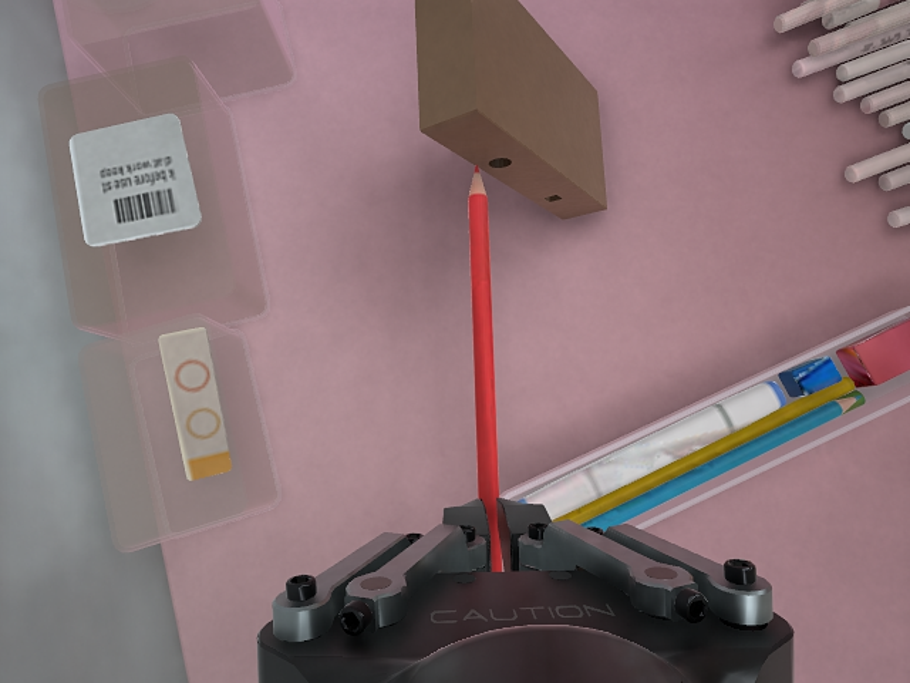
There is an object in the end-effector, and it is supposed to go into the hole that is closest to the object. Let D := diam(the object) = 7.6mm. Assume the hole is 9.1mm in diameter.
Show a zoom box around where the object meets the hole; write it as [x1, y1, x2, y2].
[390, 100, 540, 250]
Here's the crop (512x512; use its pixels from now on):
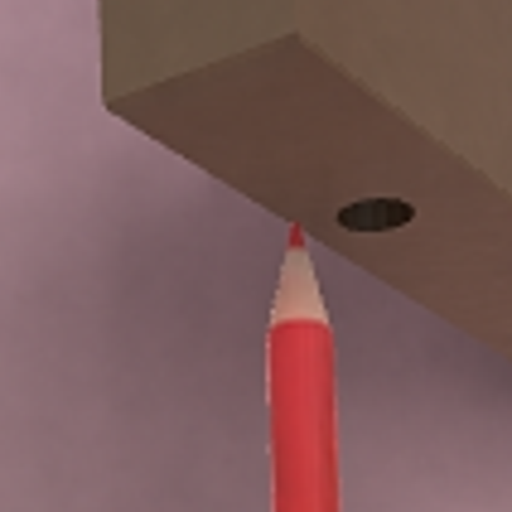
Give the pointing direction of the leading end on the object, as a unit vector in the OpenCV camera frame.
[-0.03, -0.98, 0.19]
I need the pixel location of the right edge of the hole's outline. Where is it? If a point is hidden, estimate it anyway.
(416, 212)
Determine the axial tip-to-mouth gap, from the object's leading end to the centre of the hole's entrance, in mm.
2
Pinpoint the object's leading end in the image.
(295, 223)
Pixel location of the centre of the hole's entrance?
(375, 215)
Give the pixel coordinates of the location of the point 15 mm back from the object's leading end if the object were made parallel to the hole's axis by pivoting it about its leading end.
(302, 349)
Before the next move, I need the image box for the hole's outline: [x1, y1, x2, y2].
[336, 198, 414, 232]
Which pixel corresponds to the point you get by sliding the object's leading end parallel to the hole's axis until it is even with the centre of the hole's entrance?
(294, 208)
